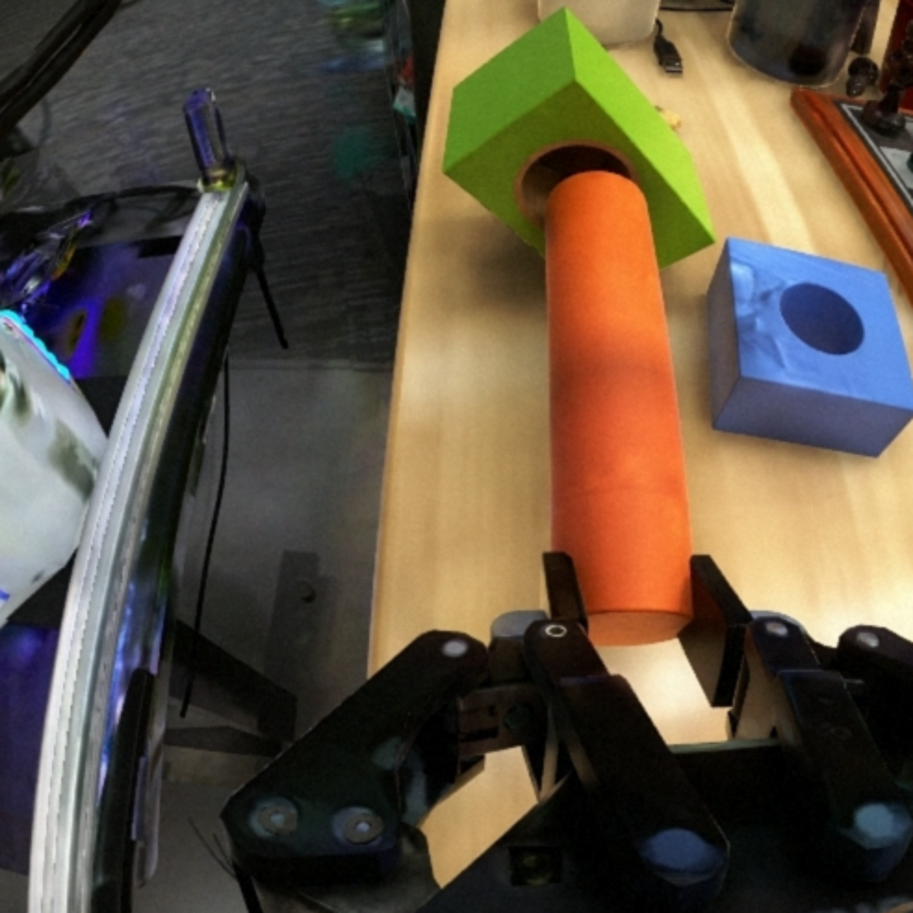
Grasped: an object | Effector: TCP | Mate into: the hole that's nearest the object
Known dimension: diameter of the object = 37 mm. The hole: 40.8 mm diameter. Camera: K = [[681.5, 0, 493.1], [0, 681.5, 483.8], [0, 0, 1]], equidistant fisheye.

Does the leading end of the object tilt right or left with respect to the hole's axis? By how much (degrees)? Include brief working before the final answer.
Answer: Leading end at (595, 210)
50 mm back along its center line: (605, 313)
If it were straight, that would be at (607, 311)
The difference has a component of 2.0 px left
At about 3.19 px/mm, that's 2.0 / 3.19 = 0.6 mm
Its tail end leans asin(0.6 / 50) = 1° that way, so its leading end points right
So: 1° right

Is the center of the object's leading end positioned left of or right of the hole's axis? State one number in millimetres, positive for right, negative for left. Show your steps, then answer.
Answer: Leading end at (595, 210), hole at (577, 190)
Gap along the axis ≈ 5.8 mm
Pushed straight in, it lands at (594, 200)
Its miss has a component of 15.8 px right
Scale that way ≈ 2.75 px/mm
Offset = 15.8 / 2.75 = 5.7 mm
So: 5.7

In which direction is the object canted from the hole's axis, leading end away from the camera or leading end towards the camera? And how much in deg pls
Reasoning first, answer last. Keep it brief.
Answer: Leading end at (595, 210)
50 mm back along its center line: (605, 313)
If it were straight, that would be at (607, 311)
The difference has a component of 2.4 px away from the camera
At about 2.12 px/mm, that's 2.4 / 2.12 = 1.1 mm
Its tail end leans asin(1.1 / 50) = 1° that way, so its leading end points towards the camera
So: 1° towards

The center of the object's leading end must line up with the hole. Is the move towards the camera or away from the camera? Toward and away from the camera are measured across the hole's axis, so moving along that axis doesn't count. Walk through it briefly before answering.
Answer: Leading end at (595, 210), hole at (577, 190)
Gap along the axis ≈ 5.8 mm
Pushed straight in, it lands at (594, 200)
Its miss has a component of 10.9 px away from the camera
Scale that way ≈ 2.11 px/mm
Offset = 10.9 / 2.11 = 5.2 mm
So: Towards
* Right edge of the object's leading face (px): (647, 206)
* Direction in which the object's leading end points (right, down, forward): [0.03, -0.90, 0.44]
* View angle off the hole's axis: 38°
